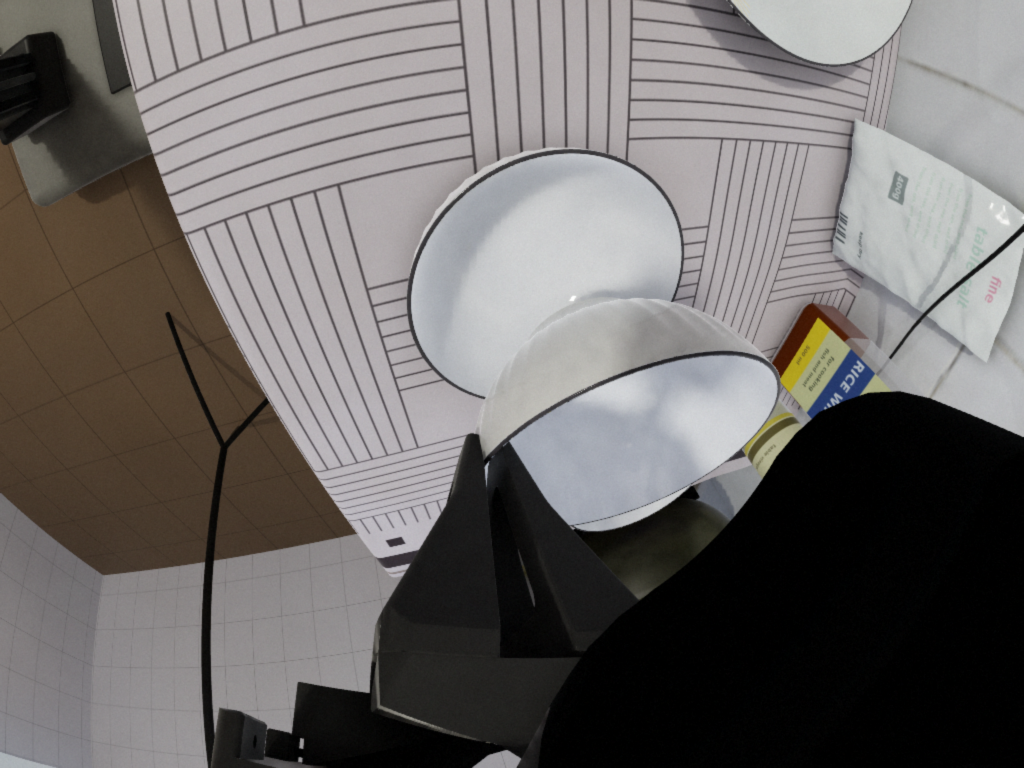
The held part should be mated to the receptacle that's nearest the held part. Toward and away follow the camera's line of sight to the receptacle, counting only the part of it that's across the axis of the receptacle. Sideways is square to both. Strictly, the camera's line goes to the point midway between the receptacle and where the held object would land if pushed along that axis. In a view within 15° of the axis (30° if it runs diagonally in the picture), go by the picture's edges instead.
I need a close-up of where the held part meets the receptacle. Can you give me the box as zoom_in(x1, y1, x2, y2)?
zoom_in(360, 100, 820, 560)
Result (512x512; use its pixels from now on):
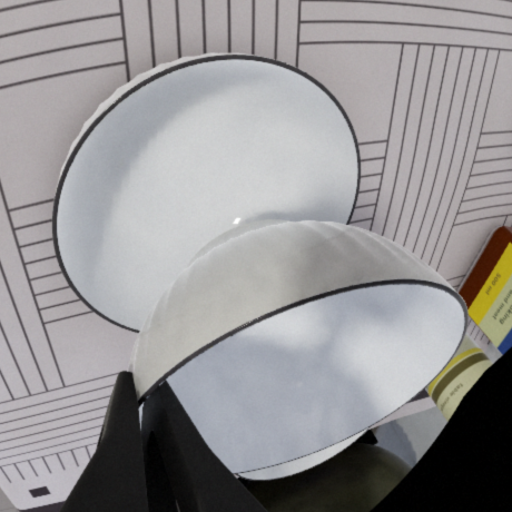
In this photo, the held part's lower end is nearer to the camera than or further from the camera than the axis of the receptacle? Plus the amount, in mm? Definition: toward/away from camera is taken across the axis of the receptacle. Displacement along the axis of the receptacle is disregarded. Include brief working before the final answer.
Leading end at (251, 273), receptacle at (220, 218)
Gap along the axis ≈ 7.7 mm
Pushed straight in, it lands at (243, 261)
Its miss has a component of 49.1 px further from the camera
Scale that way ≈ 2.03 px/mm
Offset = 49.1 / 2.03 = 24.2 mm
So: further, 24.2 mm
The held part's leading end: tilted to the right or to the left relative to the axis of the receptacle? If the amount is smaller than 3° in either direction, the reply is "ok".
right
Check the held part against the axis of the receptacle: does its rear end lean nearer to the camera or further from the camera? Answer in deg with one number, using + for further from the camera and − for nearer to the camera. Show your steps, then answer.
Leading end at (251, 273)
50 mm back along its center line: (300, 390)
If it were straight, that would be at (314, 373)
The difference has a component of 8.4 px further from the camera
At about 1.57 px/mm, that's 8.4 / 1.57 = 5.4 mm
Its rear end leans asin(5.4 / 50) = 6° that way, so its leading end points nearer to the camera
So: 6
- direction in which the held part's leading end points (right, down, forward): [-0.22, -0.78, 0.58]
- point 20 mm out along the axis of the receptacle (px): (243, 250)
